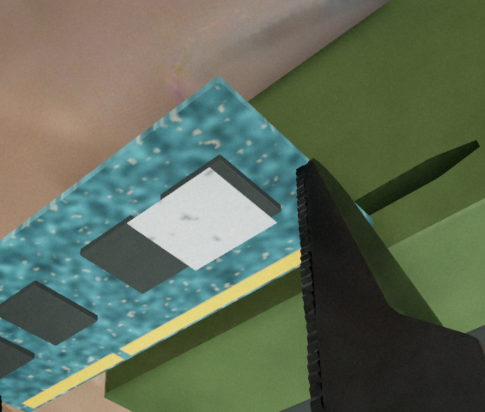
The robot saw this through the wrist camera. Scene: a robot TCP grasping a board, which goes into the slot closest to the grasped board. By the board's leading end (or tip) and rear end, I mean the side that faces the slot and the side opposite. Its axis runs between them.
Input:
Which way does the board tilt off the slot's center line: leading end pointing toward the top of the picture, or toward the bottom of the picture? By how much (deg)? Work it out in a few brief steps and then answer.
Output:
Leading end at [173, 331]
20 mm back along its center line: [71, 270]
If it were straight, that would be at [72, 268]
The difference has a component of 1.6 px toward the bottom of the picture
At about 7.54 px/mm, that's 1.6 / 7.54 = 0.2 mm
Its rear end leans asin(0.2 / 20) = 1° that way, so its leading end points toward the top of the picture
Final answer: Up, 1°

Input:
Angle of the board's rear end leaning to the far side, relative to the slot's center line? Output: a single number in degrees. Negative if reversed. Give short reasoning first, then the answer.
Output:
If it were straight, the board would be seen about 52° from end-on
It's seen about 52° from end-on
Its rear end leans 52 - 52 = 0°
Final answer: 0

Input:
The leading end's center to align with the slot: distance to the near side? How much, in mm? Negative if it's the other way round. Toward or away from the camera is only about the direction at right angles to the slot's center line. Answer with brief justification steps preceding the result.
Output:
Leading end at [173, 331], slot at [295, 245]
Gap along the axis ≈ 20.9 mm
Pushed straight in, it lands at [259, 385]
Its miss has a component of 52.7 px to the near side
Scale that way ≈ 4.16 px/mm
Offset = 52.7 / 4.16 = 12.7 mm
Final answer: -12.7
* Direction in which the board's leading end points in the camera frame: [0.69, 0.50, 0.52]
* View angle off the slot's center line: 48°
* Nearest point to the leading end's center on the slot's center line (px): [221, 183]
